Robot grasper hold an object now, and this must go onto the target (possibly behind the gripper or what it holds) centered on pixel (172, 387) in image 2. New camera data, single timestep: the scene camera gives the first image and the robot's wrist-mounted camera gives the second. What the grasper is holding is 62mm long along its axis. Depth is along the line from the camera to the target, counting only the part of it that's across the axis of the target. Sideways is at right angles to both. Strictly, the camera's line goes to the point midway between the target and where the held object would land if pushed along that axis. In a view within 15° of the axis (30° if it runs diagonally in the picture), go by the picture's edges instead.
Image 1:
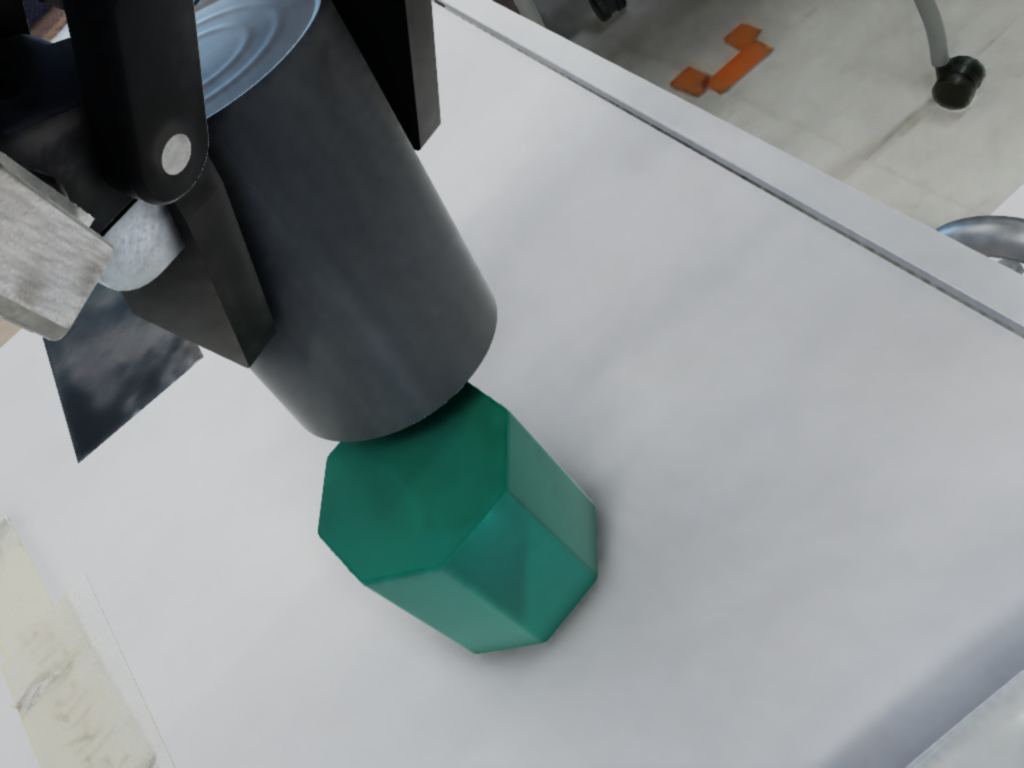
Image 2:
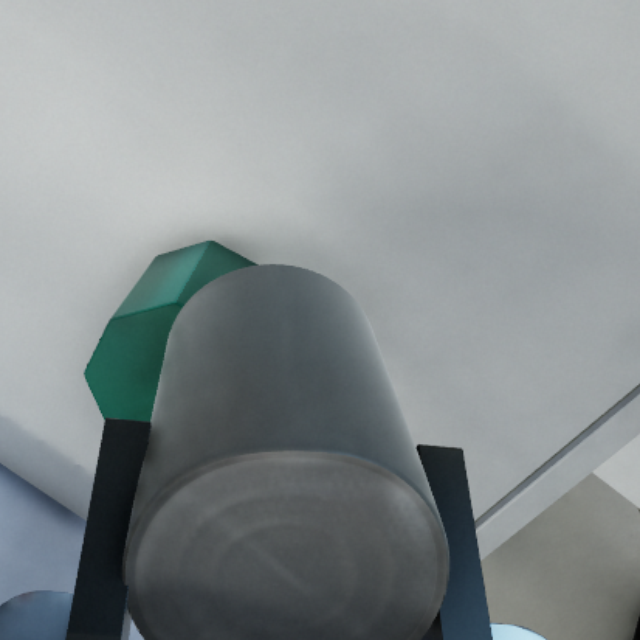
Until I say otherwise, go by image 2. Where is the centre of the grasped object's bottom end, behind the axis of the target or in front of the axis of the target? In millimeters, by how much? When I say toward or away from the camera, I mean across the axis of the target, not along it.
in front, 16.9 mm

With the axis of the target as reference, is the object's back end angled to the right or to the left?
right

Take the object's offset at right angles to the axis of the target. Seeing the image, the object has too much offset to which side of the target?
The right

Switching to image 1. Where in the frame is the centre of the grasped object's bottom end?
(393, 351)

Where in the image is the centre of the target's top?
(409, 472)

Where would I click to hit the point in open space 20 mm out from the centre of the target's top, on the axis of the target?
(342, 417)

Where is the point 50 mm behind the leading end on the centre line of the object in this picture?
(236, 131)

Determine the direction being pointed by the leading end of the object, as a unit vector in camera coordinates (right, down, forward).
[0.38, 0.63, 0.68]

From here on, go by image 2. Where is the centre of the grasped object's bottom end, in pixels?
(270, 360)

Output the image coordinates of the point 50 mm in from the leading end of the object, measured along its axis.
(281, 524)

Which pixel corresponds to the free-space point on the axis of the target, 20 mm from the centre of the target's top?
(148, 437)

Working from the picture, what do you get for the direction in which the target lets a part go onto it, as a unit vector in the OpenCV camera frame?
[0.15, -0.42, 0.90]

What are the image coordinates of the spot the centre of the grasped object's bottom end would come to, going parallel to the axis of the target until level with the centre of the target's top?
(273, 351)

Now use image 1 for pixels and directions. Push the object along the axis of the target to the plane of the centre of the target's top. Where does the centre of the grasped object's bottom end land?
(404, 363)
